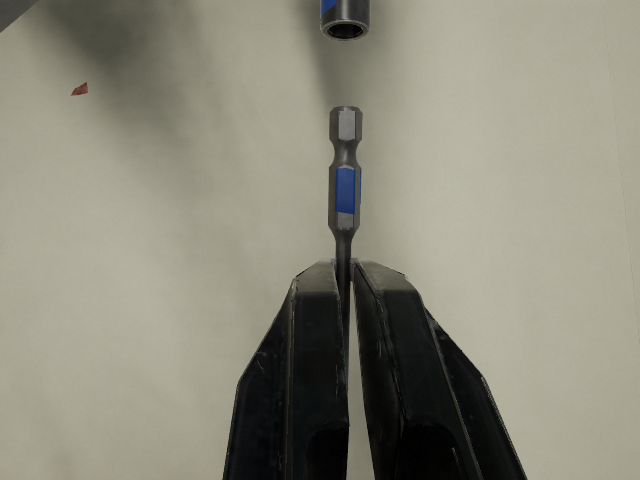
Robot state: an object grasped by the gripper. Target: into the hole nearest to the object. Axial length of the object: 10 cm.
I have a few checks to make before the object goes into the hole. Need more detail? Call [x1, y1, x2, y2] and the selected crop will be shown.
[190, 0, 460, 270]
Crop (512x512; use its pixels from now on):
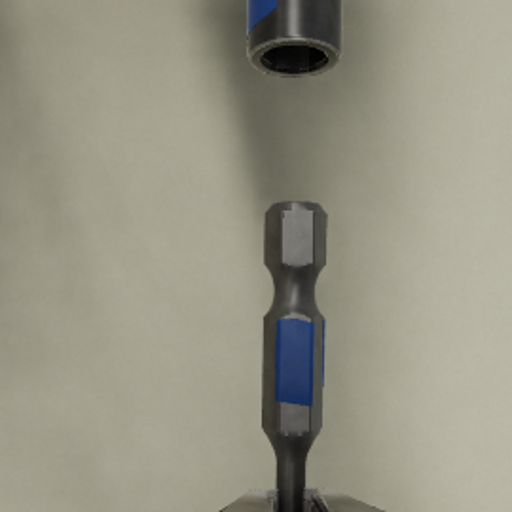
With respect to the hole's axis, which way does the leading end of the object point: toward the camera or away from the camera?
Toward
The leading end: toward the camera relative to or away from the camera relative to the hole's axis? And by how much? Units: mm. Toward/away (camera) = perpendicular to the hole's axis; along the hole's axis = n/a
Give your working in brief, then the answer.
Leading end at (296, 203), hole at (294, 59)
Gap along the axis ≈ 14.9 mm
Pushed straight in, it lands at (298, 69)
Its miss has a component of 10.1 px away from the camera
Scale that way ≈ 3.67 px/mm
Offset = 10.1 / 3.67 = 2.8 mm
=> 2.8 mm away
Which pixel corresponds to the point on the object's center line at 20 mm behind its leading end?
(292, 381)
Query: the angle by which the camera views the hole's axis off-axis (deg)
68
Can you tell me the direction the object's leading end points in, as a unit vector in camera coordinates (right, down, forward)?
[0.01, -0.99, -0.16]
